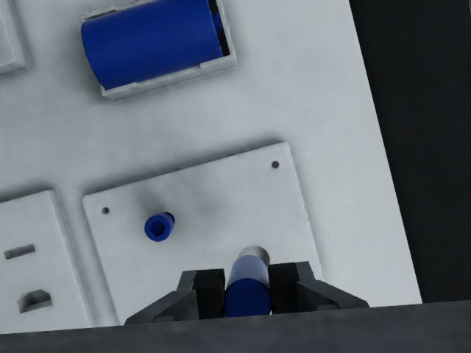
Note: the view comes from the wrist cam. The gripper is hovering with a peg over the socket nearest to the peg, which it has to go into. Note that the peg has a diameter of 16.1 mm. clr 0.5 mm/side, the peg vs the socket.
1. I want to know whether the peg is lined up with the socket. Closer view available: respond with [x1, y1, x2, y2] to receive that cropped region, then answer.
[200, 200, 340, 340]
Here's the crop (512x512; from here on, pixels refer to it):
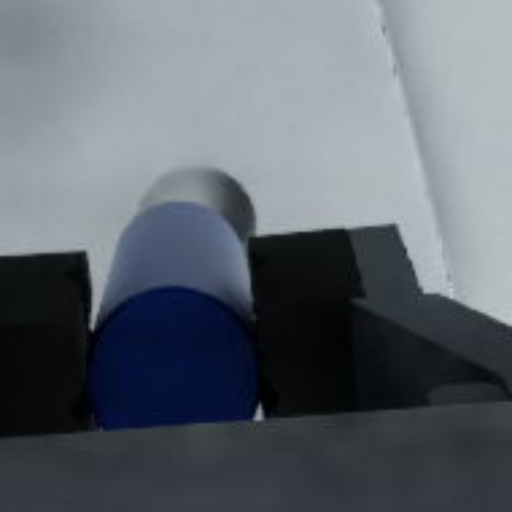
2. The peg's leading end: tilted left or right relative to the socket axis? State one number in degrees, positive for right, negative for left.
0
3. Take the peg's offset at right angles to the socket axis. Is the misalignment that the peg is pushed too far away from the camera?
No
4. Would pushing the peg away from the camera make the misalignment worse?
No
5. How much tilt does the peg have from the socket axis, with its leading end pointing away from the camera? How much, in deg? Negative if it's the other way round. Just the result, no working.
7
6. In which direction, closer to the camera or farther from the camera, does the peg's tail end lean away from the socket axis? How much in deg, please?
closer, 7°
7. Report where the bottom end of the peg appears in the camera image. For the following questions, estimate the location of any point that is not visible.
[179, 266]
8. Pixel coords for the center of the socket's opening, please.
[194, 225]
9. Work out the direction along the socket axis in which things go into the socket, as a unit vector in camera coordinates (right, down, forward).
[0.03, -0.09, 1.00]
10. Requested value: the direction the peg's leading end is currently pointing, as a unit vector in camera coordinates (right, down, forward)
[0.04, 0.03, 1.00]
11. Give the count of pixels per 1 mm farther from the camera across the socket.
6.9
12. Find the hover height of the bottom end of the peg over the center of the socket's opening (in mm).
27.3 mm
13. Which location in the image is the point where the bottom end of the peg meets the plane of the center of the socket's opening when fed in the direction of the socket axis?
[179, 203]
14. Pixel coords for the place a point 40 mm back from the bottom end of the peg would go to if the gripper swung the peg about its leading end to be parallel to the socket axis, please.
[178, 402]
